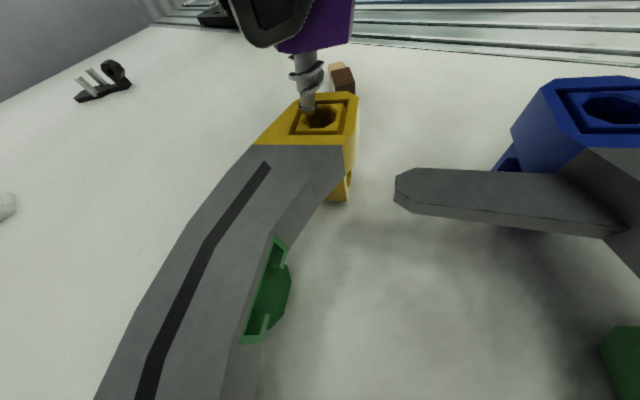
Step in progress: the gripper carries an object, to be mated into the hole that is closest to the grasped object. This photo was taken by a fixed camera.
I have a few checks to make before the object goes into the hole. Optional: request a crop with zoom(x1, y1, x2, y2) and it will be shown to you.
zoom(230, 10, 380, 160)
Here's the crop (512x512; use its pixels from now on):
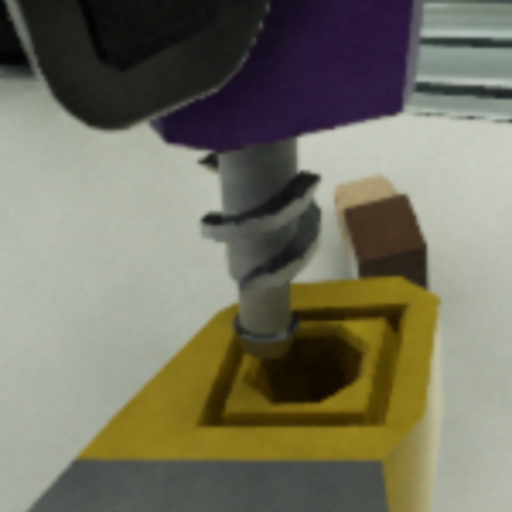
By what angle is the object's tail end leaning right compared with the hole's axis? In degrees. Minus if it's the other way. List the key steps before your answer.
Leading end at (267, 347)
20 mm back along its center line: (256, 131)
If it were straight, that would be at (213, 137)
The difference has a component of 43.7 px right
At about 11.83 px/mm, that's 43.7 / 11.83 = 3.7 mm
Its tail end leans asin(3.7 / 20) = 11° that way, so its leading end points left
Answer: 11
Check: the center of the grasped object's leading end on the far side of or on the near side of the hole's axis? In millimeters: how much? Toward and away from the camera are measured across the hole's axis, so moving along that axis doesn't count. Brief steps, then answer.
Leading end at (267, 347), hole at (306, 363)
Gap along the axis ≈ 2.3 mm
Pushed straight in, it lands at (271, 365)
Its miss has a component of 6.3 px to the far side
Scale that way ≈ 5.45 px/mm
Offset = 6.3 / 5.45 = 1.2 mm
Answer: 1.2 mm to the far side
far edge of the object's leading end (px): (263, 330)
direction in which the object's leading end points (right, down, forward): [0.00, 0.55, 0.84]
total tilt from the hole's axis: 11°
